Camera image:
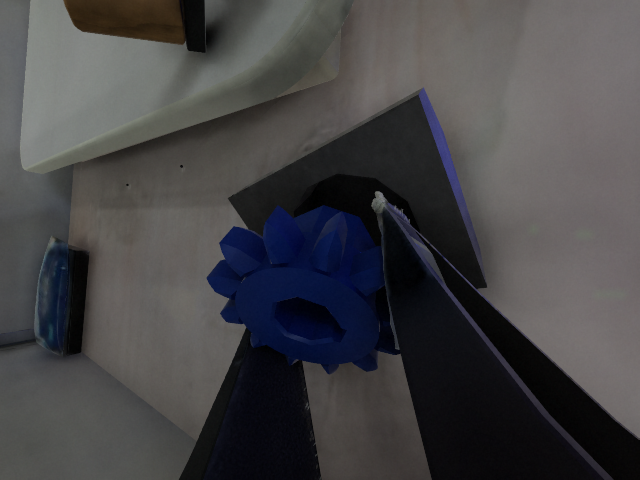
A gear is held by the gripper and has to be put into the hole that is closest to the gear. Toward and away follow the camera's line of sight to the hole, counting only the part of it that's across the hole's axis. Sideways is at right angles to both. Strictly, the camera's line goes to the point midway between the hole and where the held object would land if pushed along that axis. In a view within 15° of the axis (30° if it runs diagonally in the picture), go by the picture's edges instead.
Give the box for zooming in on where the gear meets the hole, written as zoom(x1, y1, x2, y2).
zoom(180, 110, 480, 410)
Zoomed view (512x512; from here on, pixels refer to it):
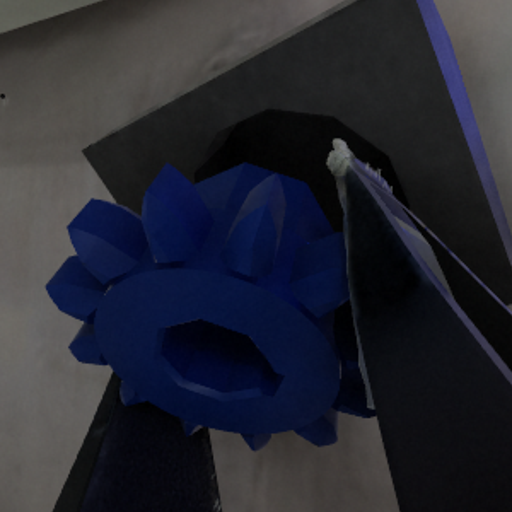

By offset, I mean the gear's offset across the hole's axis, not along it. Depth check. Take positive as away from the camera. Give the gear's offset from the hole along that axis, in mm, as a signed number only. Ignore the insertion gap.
-2.4

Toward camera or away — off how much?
2.4 mm toward the camera.

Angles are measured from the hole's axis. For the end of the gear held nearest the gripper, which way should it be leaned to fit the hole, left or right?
left
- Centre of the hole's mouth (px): [293, 216]
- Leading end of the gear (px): [256, 229]
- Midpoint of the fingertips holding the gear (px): [244, 269]
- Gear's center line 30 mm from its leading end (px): [211, 363]
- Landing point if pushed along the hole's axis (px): [276, 196]
